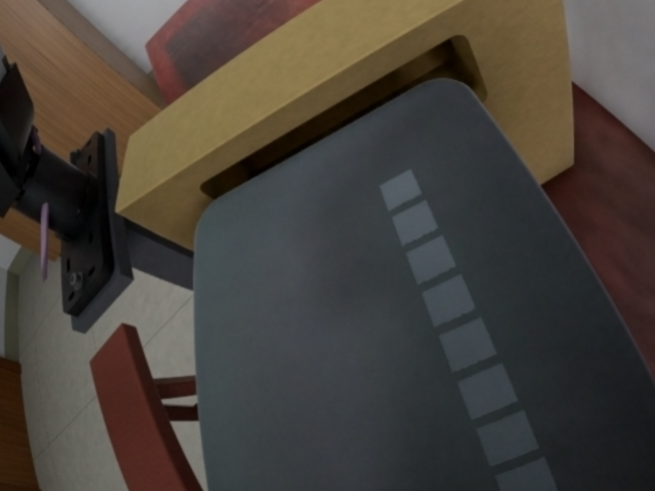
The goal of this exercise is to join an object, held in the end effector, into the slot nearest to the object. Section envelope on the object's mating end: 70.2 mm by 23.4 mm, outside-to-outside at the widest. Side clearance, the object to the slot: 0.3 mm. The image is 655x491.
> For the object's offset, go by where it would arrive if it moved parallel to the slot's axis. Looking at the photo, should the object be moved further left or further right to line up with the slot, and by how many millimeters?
Further right, 3.4 mm
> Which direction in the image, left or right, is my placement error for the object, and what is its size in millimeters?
Left, 3.4 mm
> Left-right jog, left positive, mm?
-3.4 mm
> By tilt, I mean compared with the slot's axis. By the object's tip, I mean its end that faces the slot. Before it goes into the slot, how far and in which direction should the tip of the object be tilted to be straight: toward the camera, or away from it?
4° toward the camera
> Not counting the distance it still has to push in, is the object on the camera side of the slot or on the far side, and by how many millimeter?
On the far side, 5.0 mm.
